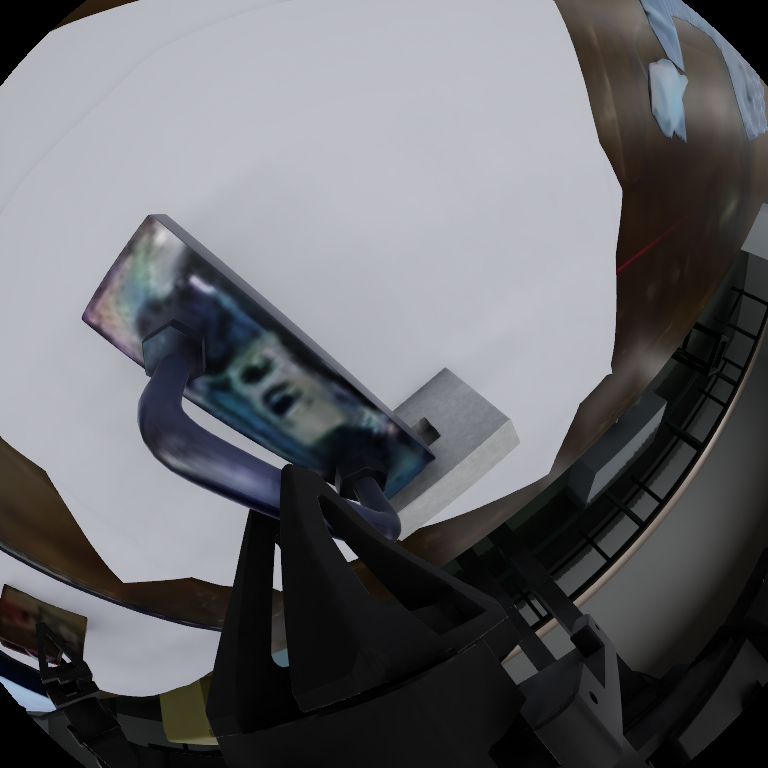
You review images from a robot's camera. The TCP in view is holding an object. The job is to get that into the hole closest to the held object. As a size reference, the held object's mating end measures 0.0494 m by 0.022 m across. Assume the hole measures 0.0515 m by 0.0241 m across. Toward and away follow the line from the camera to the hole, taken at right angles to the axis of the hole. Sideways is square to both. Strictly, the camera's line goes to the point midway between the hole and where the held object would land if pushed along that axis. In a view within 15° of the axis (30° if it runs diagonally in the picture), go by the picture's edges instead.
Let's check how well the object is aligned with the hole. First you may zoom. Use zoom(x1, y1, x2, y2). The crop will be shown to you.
zoom(50, 230, 520, 700)
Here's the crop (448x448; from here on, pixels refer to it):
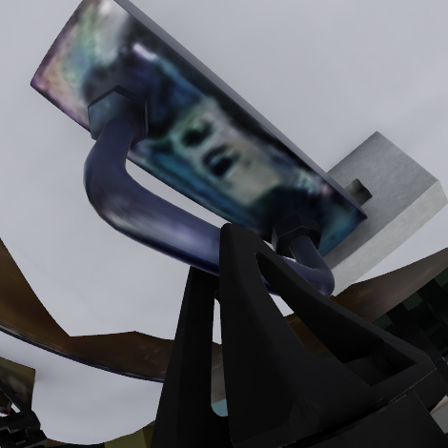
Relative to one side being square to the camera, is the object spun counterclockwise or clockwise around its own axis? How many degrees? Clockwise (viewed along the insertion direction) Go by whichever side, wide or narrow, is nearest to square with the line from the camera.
21° clockwise
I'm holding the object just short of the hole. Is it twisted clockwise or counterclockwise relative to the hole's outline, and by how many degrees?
Clockwise, 3 degrees.
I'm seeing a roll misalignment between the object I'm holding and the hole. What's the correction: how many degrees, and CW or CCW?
3° CCW
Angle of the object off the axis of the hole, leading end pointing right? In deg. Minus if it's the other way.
7
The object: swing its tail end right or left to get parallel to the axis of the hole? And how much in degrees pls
7° right
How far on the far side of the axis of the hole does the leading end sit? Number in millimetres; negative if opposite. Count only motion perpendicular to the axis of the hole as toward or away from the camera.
-18.2
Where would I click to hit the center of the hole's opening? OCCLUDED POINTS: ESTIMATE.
(337, 209)
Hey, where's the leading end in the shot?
(335, 231)
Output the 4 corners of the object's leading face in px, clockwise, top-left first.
(304, 243), (354, 198), (369, 218), (315, 265)
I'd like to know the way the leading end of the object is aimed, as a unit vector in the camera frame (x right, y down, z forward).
[0.61, 0.54, 0.58]
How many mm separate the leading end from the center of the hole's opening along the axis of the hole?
5.3 mm
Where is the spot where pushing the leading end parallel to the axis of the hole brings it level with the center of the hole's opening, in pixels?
(339, 235)
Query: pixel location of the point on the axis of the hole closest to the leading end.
(333, 205)
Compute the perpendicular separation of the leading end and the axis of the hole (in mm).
22.0
